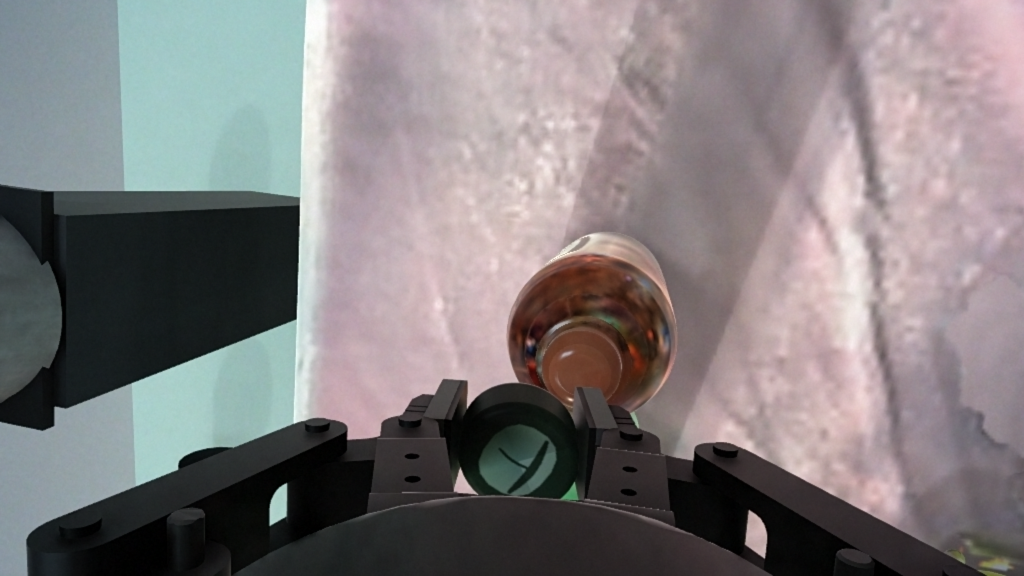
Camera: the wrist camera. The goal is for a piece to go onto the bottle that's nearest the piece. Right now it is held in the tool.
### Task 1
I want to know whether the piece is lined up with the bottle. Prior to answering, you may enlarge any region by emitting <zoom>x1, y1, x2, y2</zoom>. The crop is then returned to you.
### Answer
<zoom>410, 240, 660, 490</zoom>
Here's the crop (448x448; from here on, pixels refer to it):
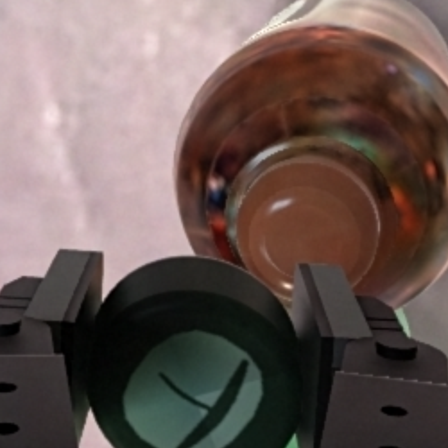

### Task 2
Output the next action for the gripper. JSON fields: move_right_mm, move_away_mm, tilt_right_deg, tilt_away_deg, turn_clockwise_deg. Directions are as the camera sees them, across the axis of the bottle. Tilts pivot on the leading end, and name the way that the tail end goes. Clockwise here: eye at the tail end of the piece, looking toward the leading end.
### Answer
{"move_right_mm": 10.9, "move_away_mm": -10.1, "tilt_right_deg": -10, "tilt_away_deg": -3, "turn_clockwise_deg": 0}

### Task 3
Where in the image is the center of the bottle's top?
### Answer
[303, 241]

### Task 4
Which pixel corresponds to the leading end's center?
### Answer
[194, 343]

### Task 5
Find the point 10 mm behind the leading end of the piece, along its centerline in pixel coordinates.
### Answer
[192, 375]

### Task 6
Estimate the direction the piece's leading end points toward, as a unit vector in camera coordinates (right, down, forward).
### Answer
[0.04, -0.24, 0.97]

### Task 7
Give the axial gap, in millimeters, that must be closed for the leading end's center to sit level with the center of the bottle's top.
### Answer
36.4 mm

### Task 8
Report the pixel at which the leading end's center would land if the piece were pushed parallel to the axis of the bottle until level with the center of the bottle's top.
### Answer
[228, 270]

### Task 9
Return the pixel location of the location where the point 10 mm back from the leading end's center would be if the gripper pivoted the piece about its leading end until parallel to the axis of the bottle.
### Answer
[182, 368]

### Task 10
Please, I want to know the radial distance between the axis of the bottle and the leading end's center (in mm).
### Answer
14.9
